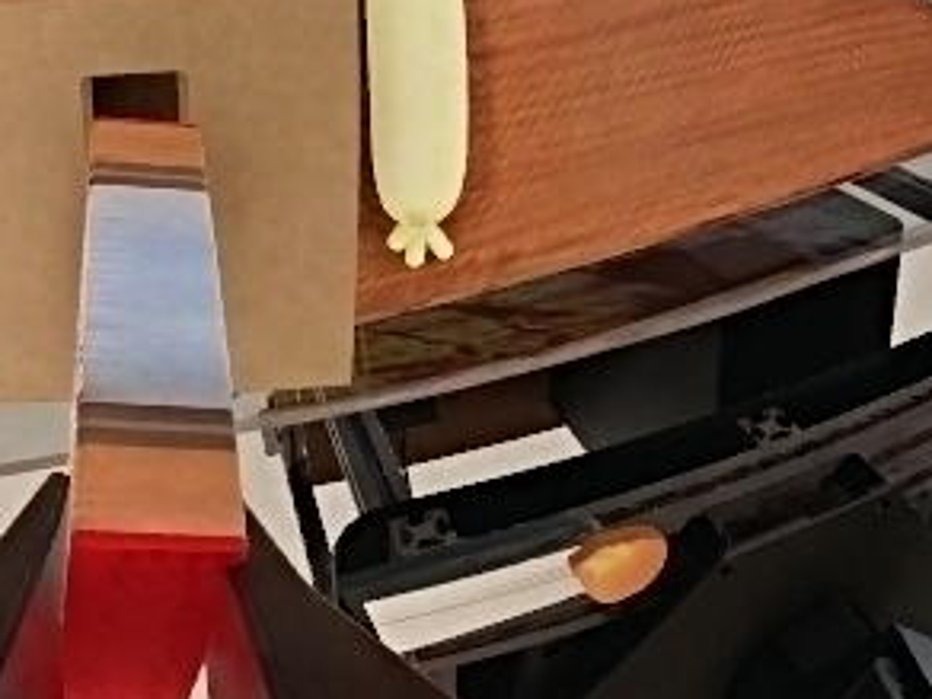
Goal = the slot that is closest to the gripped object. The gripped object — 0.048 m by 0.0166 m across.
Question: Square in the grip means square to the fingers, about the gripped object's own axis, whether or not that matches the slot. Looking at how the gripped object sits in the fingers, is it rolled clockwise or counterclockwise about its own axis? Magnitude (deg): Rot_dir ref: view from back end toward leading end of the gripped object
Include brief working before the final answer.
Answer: Across its leading end, its midline runs from (83, 236) to (181, 243)
Square in the fingers, that would run from (83, 241) to (182, 238)
So it's rolled about 6° clockwise
So: 6° clockwise
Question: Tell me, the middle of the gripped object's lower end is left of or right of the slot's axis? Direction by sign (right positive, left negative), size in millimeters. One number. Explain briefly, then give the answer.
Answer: Leading end at (132, 239), slot at (141, 211)
Gap along the axis ≈ 9.9 mm
Pushed straight in, it lands at (132, 220)
Its miss has a component of 9.3 px left
Scale that way ≈ 5.62 px/mm
Offset = 9.3 / 5.62 = 1.7 mm
So: -1.7
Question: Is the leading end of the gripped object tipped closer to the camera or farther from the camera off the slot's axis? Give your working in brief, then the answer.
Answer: Leading end at (132, 239)
50 mm back along its center line: (134, 483)
If it were straight, that would be at (134, 385)
The difference has a component of 109.4 px farther from the camera
At about 6.81 px/mm, that's 109.4 / 6.81 = 16.1 mm
Its back end leans asin(16.1 / 50) = 19° that way, so its leading end points closer to the camera
So: closer
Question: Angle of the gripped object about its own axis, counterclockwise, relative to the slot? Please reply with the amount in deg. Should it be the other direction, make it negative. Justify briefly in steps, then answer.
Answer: Across its leading end, its midline runs from (83, 236) to (181, 243)
Matched to the slot, that would run from (83, 242) to (182, 237)
So it's rolled about 8° clockwise
So: -8
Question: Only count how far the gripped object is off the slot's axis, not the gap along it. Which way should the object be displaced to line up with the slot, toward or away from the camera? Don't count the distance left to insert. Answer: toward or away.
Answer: toward
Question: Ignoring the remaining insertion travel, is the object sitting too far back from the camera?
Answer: Yes.
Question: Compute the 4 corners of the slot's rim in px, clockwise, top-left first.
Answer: (79, 76), (187, 70), (197, 335), (98, 340)
